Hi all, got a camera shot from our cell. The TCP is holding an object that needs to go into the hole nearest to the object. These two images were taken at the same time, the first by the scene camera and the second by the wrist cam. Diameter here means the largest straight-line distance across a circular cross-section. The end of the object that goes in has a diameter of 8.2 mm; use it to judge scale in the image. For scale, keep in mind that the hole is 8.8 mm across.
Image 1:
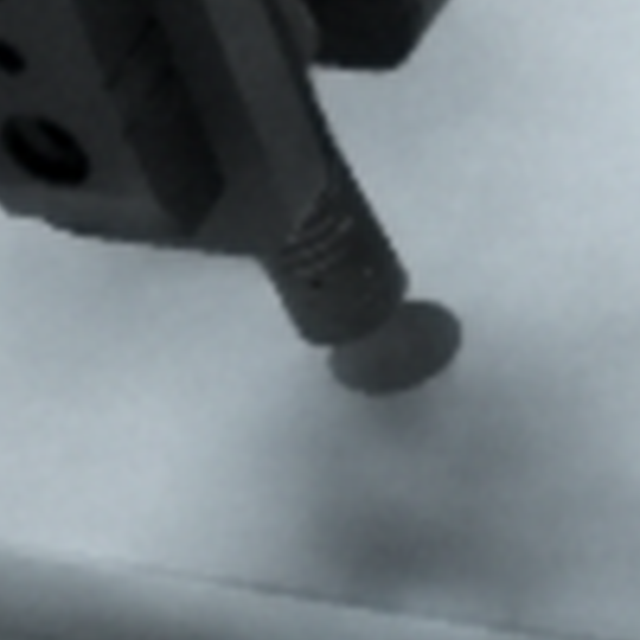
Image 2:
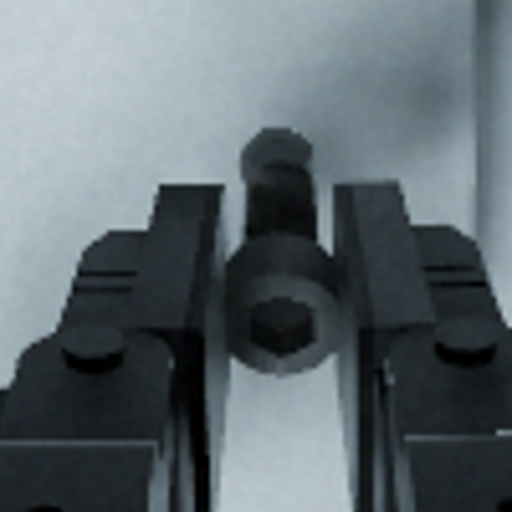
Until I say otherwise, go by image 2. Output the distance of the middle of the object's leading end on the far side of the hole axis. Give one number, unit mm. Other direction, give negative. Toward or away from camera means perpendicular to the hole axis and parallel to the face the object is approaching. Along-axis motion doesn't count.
+2.0
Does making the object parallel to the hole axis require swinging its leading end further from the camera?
Yes
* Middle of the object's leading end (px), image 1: (355, 307)
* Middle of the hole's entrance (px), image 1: (395, 346)
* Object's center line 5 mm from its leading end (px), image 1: (324, 251)
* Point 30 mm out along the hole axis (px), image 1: (274, 4)
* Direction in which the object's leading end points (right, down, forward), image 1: [0.37, 0.71, 0.59]
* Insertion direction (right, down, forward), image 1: [0.23, 0.70, 0.68]
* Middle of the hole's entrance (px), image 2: (278, 164)
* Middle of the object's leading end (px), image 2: (280, 189)
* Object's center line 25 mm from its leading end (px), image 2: (281, 309)
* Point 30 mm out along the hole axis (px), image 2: (277, 260)
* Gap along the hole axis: 3.3 mm
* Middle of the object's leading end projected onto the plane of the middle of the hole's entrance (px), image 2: (280, 180)
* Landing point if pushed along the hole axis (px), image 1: (368, 344)
